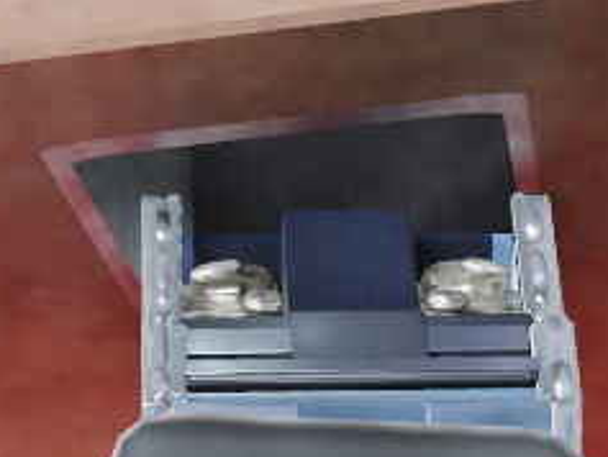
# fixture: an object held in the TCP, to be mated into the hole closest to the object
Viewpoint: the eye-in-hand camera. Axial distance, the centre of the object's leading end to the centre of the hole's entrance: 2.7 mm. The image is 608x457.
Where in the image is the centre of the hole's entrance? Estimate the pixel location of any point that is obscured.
[329, 260]
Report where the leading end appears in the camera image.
[334, 296]
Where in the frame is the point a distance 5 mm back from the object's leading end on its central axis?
[337, 355]
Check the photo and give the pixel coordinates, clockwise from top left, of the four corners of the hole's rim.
[66, 159], [504, 108], [539, 340], [196, 376]
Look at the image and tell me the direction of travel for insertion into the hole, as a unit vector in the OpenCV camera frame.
[-0.05, -0.94, 0.33]
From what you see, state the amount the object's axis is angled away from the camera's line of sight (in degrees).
61°
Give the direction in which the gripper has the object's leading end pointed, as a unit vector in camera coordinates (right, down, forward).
[-0.06, -0.92, 0.39]
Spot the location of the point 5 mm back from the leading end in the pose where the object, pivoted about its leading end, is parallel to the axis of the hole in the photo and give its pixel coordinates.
[337, 357]
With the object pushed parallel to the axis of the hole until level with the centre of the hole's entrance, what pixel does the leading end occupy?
[333, 263]
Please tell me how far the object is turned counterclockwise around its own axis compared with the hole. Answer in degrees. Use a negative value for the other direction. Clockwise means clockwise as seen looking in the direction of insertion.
-13
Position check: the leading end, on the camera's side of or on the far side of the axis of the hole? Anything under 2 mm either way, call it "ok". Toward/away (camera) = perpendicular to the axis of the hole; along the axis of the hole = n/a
ok
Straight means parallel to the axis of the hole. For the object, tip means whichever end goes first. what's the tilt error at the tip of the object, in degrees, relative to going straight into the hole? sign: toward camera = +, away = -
-4°
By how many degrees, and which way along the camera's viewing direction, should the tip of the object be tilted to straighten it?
4° toward the camera
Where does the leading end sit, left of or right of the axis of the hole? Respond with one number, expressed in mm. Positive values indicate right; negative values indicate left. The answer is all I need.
+0.3
